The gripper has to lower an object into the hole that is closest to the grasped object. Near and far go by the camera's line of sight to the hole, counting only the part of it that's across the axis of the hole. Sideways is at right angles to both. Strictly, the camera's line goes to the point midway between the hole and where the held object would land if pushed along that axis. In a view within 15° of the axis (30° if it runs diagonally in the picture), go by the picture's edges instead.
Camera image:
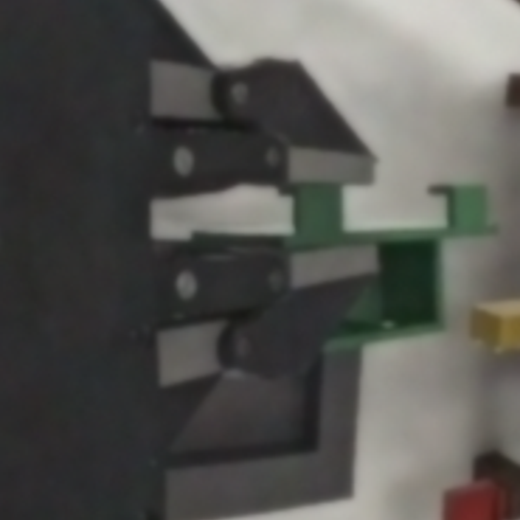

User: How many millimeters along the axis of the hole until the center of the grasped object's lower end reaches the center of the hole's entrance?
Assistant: 15.1 mm

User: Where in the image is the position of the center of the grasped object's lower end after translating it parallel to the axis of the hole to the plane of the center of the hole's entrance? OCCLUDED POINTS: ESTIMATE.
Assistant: x=272, y=269

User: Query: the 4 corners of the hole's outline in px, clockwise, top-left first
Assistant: x=115, y=354, x=324, y=346, x=318, y=452, x=117, y=475

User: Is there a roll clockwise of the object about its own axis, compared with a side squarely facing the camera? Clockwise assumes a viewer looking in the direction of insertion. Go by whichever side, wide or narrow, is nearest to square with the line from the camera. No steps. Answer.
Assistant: No

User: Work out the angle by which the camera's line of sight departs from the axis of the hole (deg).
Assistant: 29.8

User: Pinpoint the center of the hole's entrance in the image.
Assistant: x=223, y=408

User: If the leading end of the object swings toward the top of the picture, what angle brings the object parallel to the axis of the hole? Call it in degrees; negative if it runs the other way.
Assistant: +9.4

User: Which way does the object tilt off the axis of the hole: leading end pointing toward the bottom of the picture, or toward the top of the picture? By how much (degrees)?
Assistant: 9.4° down

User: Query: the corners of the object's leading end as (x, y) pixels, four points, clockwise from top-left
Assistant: x=189, y=230, x=380, y=222, x=384, y=321, x=196, y=347

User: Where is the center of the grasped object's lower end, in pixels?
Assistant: x=293, y=280

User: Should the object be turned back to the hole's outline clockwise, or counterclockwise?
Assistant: clockwise

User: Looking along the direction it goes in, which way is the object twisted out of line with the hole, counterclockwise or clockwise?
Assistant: It's twisted 4.5° counterclockwise out of line.
